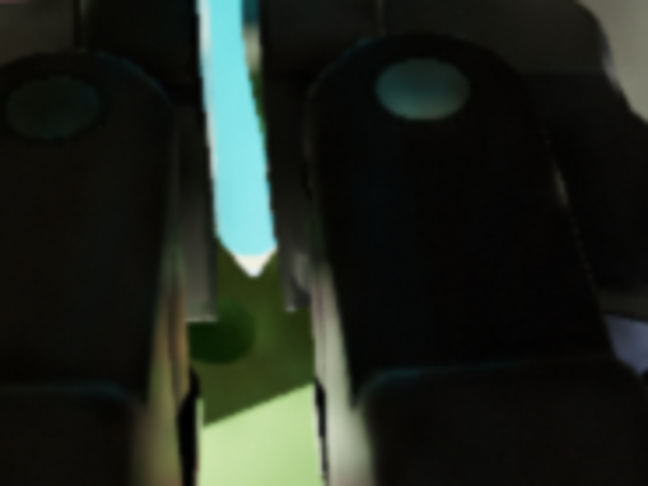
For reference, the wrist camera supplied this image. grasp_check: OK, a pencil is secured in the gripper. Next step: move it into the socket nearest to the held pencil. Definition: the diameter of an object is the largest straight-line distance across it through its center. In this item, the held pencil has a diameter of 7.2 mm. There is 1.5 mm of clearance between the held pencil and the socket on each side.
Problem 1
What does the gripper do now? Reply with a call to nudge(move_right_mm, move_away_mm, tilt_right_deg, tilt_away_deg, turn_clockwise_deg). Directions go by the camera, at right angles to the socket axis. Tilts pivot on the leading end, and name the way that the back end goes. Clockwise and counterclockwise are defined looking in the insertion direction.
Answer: nudge(-3.0, 2.1, 5, 18, 0)
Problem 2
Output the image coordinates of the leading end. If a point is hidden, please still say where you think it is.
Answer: x=253, y=272
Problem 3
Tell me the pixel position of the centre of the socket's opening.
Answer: x=214, y=329
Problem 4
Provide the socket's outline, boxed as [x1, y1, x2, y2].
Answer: [172, 295, 256, 364]
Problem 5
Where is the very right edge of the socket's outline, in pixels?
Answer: x=256, y=337
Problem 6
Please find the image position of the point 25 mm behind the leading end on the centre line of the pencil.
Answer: x=249, y=187
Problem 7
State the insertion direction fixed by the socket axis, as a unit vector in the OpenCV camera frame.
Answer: [-0.16, 0.64, 0.75]
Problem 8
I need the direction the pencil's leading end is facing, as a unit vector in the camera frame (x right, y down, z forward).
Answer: [-0.02, 0.39, 0.92]
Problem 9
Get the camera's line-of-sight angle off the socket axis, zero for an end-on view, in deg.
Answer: 36
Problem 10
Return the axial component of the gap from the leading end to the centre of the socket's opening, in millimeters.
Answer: 15
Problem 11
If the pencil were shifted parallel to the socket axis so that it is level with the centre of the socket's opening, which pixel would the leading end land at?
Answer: x=236, y=348
